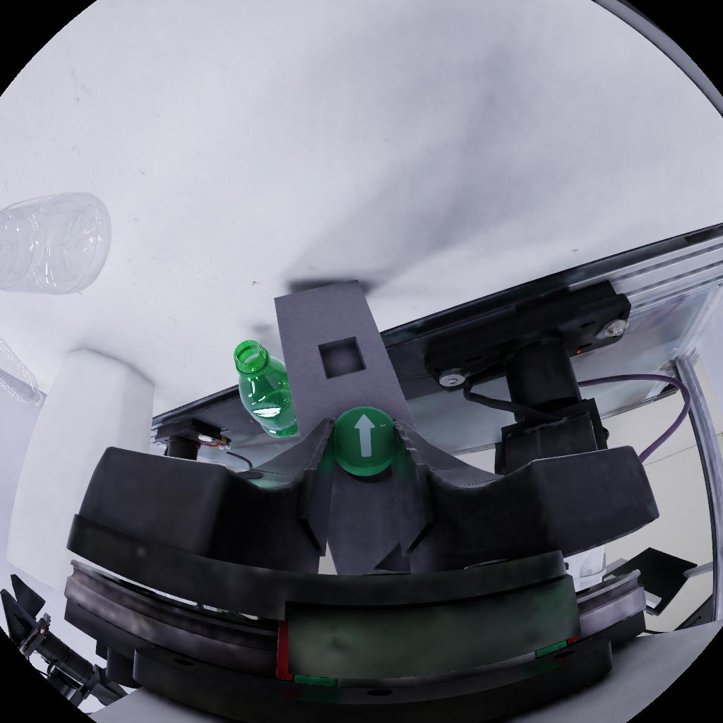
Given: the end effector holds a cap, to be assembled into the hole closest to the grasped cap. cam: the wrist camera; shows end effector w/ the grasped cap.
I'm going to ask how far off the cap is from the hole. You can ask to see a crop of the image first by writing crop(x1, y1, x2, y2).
crop(290, 360, 450, 520)
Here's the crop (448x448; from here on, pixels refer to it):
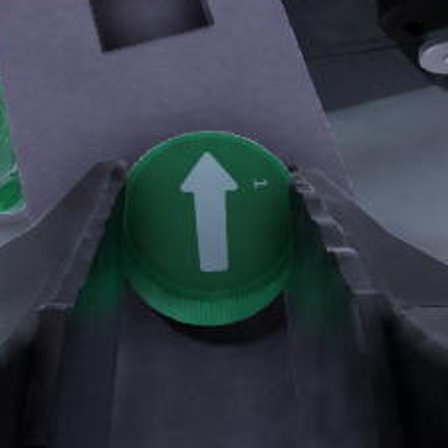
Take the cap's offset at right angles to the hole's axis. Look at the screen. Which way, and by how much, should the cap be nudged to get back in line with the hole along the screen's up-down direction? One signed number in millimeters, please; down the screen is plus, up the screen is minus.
-1 mm
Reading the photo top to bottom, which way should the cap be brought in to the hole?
Toward the top
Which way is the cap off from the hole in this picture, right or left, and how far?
Left, 4 mm
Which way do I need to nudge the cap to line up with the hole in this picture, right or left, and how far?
Right, 4 mm
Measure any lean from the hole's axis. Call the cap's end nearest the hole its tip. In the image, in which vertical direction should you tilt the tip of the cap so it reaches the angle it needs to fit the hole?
Up
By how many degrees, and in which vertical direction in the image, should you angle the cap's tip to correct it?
6° up
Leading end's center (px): [208, 240]
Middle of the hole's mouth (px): [226, 255]
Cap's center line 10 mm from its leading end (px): [210, 217]
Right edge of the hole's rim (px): [317, 254]
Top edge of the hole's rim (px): [225, 169]
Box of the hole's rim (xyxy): [134, 169, 317, 345]
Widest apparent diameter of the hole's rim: 183 px
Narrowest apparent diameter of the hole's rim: 175 px
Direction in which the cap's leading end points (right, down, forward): [-0.02, 0.59, 0.81]
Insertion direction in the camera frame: [-0.01, 0.50, 0.87]
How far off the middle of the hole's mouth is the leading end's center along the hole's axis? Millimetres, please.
Hard to tell from nearly end-on: roughly 14 to 31 mm. A side view would help.
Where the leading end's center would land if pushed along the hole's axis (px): [206, 261]
